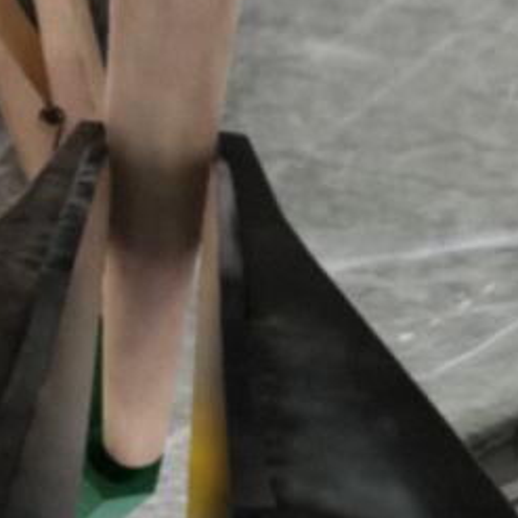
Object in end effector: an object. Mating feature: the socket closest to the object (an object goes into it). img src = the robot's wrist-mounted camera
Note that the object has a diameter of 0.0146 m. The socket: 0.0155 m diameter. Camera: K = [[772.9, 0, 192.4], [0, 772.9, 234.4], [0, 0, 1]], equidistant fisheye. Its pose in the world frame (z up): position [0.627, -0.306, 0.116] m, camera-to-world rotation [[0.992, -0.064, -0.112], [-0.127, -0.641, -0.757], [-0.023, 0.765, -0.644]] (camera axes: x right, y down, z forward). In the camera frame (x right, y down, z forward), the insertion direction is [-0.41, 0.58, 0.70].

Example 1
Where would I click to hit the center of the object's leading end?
[135, 438]
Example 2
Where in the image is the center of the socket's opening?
[118, 453]
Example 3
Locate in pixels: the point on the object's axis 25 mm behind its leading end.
[139, 387]
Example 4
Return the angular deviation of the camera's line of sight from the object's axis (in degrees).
24
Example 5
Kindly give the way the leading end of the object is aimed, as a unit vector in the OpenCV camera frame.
[-0.10, 0.64, 0.77]
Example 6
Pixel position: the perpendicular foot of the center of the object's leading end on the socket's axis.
[126, 444]
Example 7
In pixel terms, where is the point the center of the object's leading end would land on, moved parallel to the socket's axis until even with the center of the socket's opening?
[127, 446]
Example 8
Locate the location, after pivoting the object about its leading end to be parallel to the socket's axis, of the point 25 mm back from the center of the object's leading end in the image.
[177, 393]
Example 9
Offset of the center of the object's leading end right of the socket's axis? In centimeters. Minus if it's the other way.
0.21
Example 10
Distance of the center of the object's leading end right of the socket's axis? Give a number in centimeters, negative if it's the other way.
0.21
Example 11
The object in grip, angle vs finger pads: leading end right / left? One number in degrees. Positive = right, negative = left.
0
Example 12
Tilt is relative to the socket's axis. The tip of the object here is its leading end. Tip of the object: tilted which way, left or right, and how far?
18° to the right
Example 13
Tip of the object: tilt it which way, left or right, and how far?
18° to the left
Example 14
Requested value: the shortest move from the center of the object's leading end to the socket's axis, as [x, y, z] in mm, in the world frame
[-1.8, 1.1, 2.1]
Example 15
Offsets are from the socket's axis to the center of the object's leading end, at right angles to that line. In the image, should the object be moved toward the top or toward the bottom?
Bottom
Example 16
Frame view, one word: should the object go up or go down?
down
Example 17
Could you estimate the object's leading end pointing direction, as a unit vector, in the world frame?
[-0.22, -0.97, -0.01]
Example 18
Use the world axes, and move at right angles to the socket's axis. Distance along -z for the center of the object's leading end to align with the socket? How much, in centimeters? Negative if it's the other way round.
-0.21
